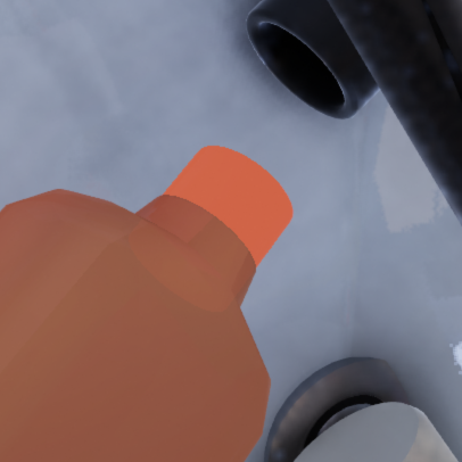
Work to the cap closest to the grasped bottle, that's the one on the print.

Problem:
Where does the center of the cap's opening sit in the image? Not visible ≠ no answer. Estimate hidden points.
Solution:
(297, 68)
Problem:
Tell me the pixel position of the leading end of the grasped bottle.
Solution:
(243, 186)
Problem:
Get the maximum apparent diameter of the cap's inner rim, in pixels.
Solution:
117 px
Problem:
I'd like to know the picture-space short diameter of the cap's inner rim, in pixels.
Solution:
40 px
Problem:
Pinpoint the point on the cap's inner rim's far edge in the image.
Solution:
(285, 83)
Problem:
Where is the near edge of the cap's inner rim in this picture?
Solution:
(311, 51)
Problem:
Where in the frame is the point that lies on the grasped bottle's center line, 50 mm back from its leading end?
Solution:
(87, 386)
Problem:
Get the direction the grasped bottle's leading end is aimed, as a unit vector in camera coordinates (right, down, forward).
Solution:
[0.60, -0.72, 0.35]
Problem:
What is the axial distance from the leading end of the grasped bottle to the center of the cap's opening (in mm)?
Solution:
27 mm
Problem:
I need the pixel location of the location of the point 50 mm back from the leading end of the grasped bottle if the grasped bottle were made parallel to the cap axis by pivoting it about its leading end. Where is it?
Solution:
(65, 366)
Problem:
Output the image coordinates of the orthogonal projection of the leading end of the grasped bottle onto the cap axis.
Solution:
(207, 158)
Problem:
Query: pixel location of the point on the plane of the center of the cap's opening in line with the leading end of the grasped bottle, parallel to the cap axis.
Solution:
(336, 92)
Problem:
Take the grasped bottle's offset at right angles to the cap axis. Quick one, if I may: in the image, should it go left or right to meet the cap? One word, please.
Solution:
left
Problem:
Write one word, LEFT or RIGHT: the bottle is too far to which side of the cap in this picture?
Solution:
RIGHT
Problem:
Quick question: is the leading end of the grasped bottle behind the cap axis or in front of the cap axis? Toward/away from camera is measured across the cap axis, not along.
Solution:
In front
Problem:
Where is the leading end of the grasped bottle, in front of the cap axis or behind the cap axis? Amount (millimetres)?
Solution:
In front, 6 mm
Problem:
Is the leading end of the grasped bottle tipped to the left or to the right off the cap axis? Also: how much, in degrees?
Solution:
Left, 6 degrees
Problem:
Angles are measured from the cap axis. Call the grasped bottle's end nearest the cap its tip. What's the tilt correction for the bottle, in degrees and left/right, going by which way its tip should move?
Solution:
6° right
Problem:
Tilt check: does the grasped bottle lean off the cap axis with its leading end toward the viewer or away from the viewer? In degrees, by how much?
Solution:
Away, 16 degrees
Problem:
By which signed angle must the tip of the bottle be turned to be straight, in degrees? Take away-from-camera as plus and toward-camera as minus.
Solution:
-16°
